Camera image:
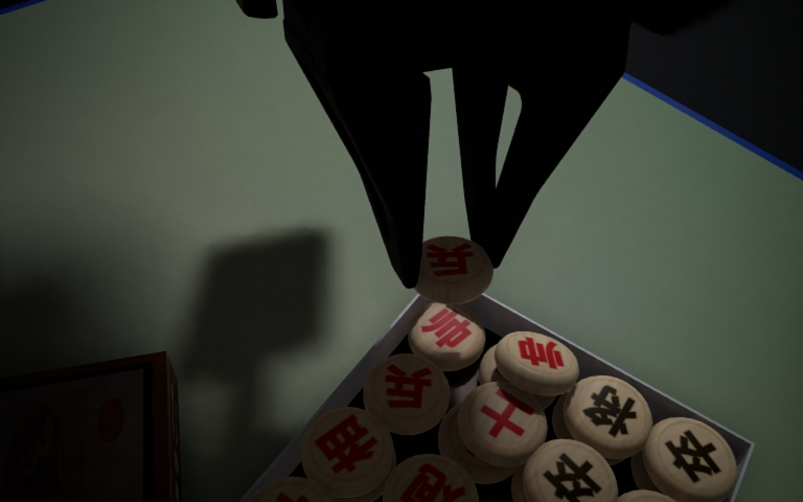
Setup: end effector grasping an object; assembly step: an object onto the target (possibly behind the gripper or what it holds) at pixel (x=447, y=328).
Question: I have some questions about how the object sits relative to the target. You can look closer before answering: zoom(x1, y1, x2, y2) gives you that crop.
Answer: zoom(350, 220, 540, 410)
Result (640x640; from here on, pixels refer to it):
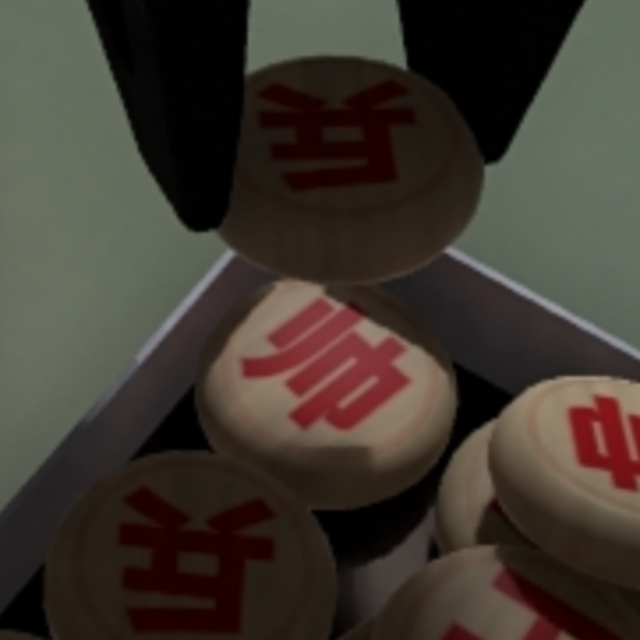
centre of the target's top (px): [330, 367]
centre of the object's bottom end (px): [333, 199]
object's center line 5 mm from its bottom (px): [336, 158]
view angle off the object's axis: 48°
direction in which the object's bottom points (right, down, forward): [0.00, 0.76, 0.65]
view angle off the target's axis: 35°
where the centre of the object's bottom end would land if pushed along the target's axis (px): [305, 363]
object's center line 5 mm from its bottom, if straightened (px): [339, 165]
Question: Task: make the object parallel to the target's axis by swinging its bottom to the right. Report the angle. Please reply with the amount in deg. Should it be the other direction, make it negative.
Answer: -5
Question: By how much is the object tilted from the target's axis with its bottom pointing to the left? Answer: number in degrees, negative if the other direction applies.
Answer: -5
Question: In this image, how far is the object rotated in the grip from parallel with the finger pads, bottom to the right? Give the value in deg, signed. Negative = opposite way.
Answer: 0
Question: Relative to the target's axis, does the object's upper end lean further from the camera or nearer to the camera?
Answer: further
